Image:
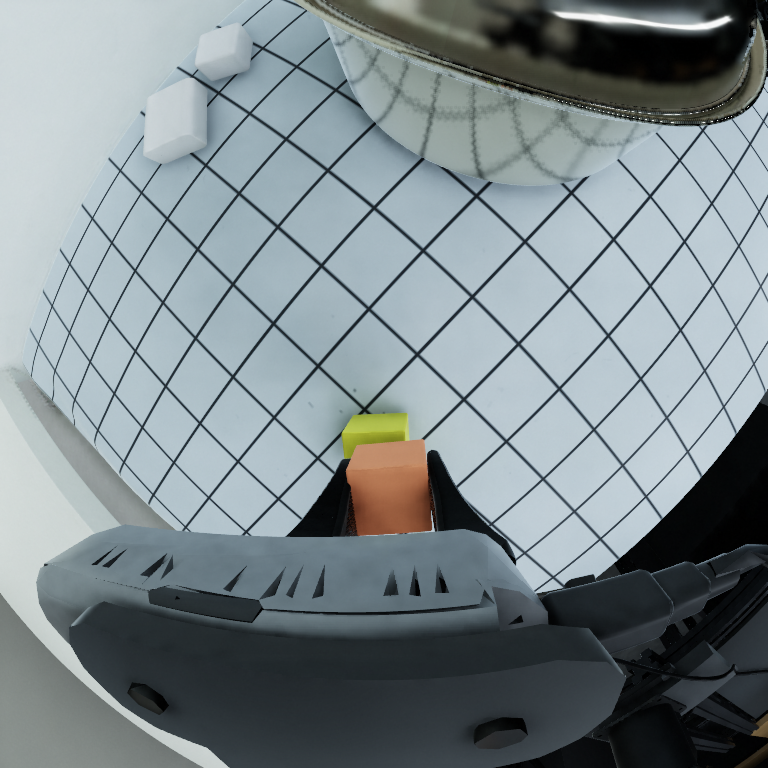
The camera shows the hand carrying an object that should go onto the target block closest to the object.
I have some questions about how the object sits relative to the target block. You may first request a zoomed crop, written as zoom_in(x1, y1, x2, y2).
zoom_in(310, 390, 500, 580)
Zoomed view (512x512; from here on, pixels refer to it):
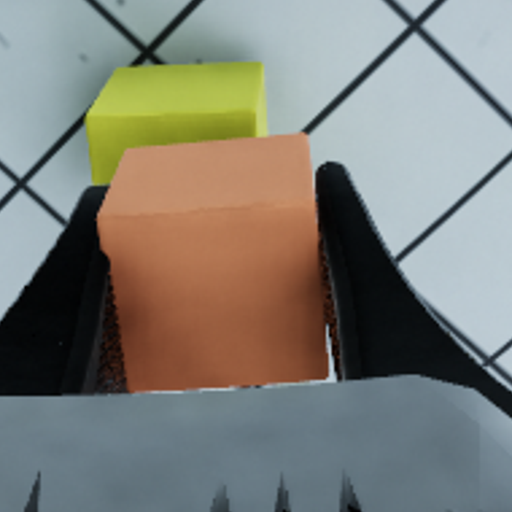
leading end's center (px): (224,221)
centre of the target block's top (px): (175,194)
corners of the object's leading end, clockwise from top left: (123,146), (307,130), (322,291), (147,304)
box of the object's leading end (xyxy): [123, 130, 322, 304]
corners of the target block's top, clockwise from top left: (82,114), (256,108), (266,268), (101,270)
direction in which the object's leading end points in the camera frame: [0.07, -0.17, 0.98]
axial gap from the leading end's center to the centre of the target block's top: 8.7 mm
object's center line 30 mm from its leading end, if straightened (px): (209,299)
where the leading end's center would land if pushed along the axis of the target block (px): (228,202)
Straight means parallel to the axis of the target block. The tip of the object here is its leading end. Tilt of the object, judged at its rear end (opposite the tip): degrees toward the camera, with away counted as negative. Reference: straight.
2°
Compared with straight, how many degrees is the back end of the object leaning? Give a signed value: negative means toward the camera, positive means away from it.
-2°
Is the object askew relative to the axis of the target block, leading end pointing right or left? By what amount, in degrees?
left, 2°
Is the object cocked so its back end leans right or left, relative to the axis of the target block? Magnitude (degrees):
right, 2°
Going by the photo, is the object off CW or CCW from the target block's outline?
It's off 3° CCW.
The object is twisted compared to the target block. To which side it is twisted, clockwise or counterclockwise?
Counterclockwise
